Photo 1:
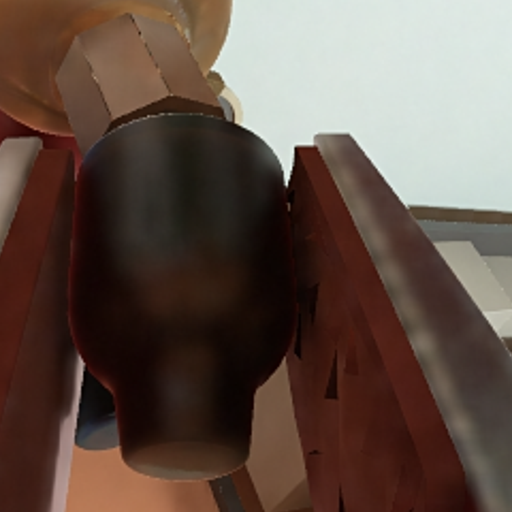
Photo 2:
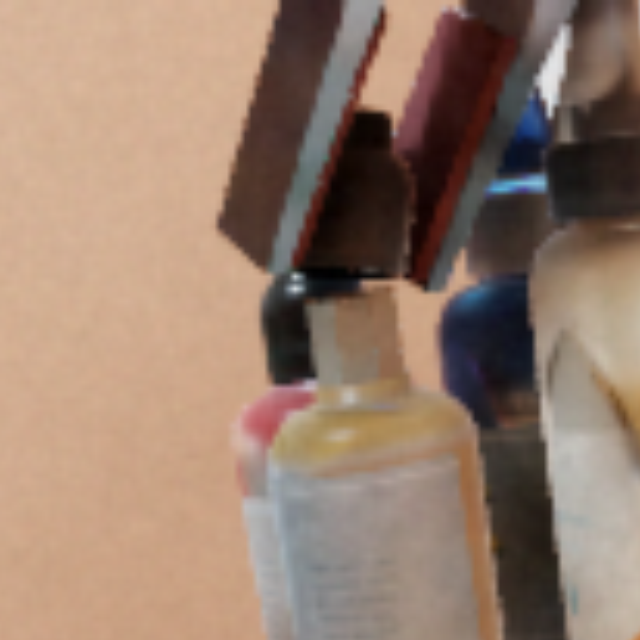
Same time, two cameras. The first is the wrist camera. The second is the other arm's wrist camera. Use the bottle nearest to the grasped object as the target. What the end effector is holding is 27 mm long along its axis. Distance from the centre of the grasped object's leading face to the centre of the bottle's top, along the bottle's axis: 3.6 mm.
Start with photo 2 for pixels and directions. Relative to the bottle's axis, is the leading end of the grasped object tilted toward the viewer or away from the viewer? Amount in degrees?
toward, 11°

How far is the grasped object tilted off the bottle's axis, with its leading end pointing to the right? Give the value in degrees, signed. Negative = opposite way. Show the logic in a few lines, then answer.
Leading end at x=342, y=274
20 mm back along its center line: x=358, y=154
If it were straight, that would be at x=327, y=154
The difference has a component of 31.0 px to the right
At about 6.48 px/mm, that's 31.0 / 6.48 = 4.8 mm
Its rear end leans asin(4.8 / 20) = 14° that way, so its leading end points to the left
Answer: -14
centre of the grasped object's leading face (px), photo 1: x=180, y=184
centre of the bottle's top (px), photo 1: x=162, y=157
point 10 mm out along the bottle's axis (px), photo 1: x=196, y=232
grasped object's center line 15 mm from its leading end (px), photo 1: x=182, y=323
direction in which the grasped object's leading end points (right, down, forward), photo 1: [0.01, -0.79, 0.61]
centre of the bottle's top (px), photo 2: x=350, y=294
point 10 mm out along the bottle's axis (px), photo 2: x=342, y=234
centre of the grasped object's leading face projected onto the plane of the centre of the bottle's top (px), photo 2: x=345, y=295
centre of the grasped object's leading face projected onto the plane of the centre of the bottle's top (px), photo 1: x=168, y=159

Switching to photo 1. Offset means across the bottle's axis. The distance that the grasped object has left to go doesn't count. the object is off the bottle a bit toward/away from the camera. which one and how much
away, 0.7 mm

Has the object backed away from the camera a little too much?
Yes

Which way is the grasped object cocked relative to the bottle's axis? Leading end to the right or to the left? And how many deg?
right, 18°

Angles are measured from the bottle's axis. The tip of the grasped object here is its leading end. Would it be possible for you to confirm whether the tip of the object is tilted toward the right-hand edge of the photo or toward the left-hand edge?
It is tilted toward the right-hand edge.
